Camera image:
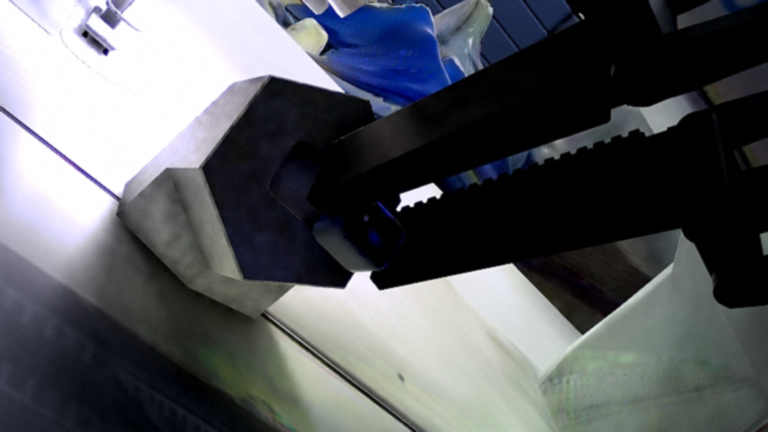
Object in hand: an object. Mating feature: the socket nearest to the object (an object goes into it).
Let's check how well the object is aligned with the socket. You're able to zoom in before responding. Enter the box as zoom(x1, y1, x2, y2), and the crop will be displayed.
zoom(150, 90, 450, 390)
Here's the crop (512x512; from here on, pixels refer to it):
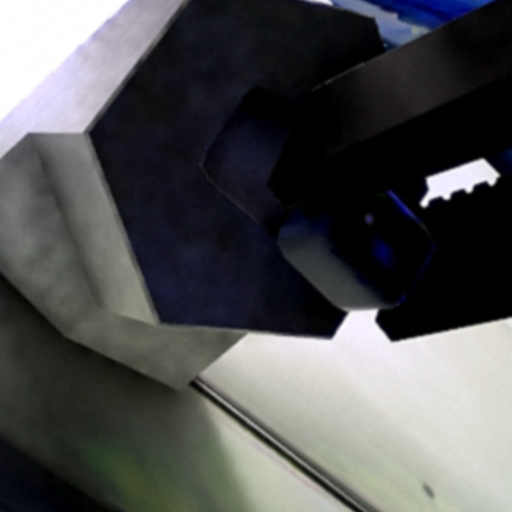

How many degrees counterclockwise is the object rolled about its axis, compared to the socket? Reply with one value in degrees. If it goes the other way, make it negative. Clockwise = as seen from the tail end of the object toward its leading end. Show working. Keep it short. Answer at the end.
Across its leading end, its midline runs from (290,208) to (366,284)
Matched to the socket, that would run from (288,212) to (369,280)
So it's rolled about 5° clockwise
=> -5

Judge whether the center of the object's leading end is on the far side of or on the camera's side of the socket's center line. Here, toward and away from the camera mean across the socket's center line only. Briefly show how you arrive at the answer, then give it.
Leading end at (329,247), socket at (272,163)
Gap along the axis ≈ 13.8 mm
Pushed straight in, it lands at (284,240)
Its miss has a component of 19.0 px away from the camera
Scale that way ≈ 5.65 px/mm
Offset = 19.0 / 5.65 = 3.4 mm
=> far side

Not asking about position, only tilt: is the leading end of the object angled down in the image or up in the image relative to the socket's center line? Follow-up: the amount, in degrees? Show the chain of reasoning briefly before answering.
Leading end at (329,247)
10 mm back along its center line: (368,241)
If it were straight, that would be at (365,252)
The difference has a component of 11.1 px up in the image
At about 7.06 px/mm, that's 11.1 / 7.06 = 1.6 mm
Its tail end leans asin(1.6 / 10) = 9° that way, so its leading end points down in the image
=> down, 9 degrees

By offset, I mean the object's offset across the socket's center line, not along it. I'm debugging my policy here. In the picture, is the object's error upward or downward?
Downward

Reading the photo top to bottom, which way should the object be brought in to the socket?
Toward the top

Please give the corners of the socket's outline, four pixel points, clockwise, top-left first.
(256,76), (347,161), (287,249), (191,166)

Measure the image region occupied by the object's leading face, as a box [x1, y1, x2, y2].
[265, 175, 389, 319]

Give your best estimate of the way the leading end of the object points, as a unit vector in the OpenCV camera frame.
[-0.59, 0.10, 0.80]

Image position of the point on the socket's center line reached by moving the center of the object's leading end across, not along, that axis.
(317,166)

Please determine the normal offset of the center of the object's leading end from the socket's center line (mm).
12.2 mm
